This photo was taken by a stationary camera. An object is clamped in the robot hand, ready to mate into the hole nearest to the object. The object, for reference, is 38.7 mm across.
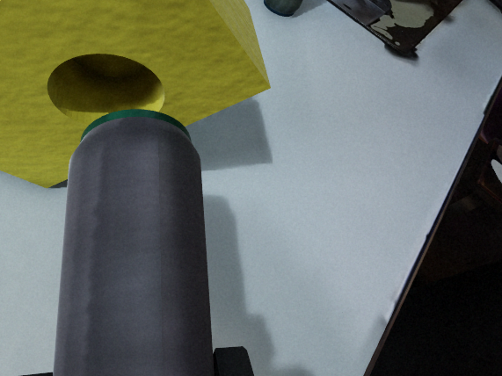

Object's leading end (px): (137, 146)
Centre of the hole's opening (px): (108, 95)
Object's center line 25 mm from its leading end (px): (137, 218)
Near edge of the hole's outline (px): (108, 54)
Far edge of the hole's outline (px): (108, 128)
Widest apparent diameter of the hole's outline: 118 px
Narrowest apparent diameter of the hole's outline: 74 px
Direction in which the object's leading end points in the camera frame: [-0.15, -0.75, 0.65]
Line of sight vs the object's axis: 51 degrees
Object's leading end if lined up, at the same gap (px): (103, 158)
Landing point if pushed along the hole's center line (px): (138, 84)
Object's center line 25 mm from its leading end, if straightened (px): (136, 221)
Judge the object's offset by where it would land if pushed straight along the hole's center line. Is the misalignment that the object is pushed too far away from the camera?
No
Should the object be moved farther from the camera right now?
Yes
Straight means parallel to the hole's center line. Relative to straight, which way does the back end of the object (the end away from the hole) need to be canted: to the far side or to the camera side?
Far side
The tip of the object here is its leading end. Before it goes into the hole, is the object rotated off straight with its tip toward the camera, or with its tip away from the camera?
It's rotated with its tip away from the camera.
